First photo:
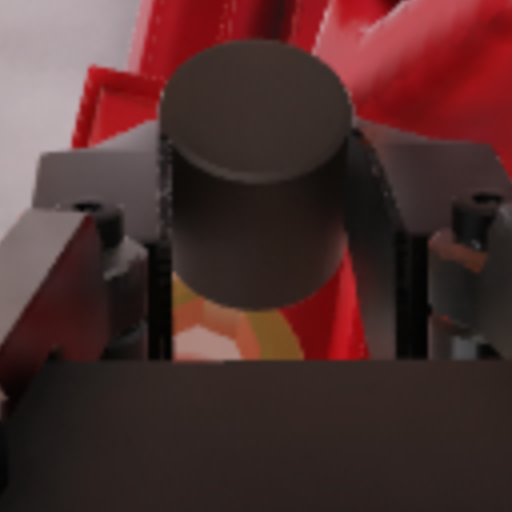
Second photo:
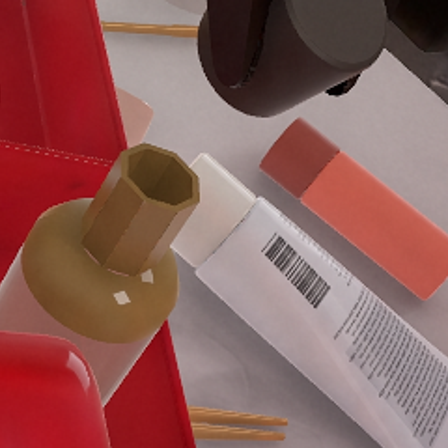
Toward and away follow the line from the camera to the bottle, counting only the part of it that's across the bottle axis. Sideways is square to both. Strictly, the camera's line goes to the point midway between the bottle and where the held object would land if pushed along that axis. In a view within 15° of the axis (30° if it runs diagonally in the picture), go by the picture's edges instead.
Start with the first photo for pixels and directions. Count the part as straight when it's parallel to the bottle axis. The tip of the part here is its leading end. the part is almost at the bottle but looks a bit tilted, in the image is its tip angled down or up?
its tip is angled down.
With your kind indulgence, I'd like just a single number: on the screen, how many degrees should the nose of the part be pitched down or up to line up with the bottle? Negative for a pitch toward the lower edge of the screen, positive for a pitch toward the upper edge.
+24.4°
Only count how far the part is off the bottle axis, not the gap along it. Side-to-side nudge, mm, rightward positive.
-3.6 mm
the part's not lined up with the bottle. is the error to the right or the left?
to the right
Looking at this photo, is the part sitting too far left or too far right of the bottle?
It's sitting too far right.
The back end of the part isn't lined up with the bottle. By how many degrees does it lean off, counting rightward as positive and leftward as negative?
-2.7°
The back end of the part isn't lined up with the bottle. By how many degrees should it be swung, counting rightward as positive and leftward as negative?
+2.7°
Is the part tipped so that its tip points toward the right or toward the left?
Its tip points toward the right.
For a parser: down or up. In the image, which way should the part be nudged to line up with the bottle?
down
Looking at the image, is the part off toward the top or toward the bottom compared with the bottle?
It's off toward the top of the image.
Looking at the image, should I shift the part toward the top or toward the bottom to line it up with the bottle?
Shift it toward the bottom of the image.
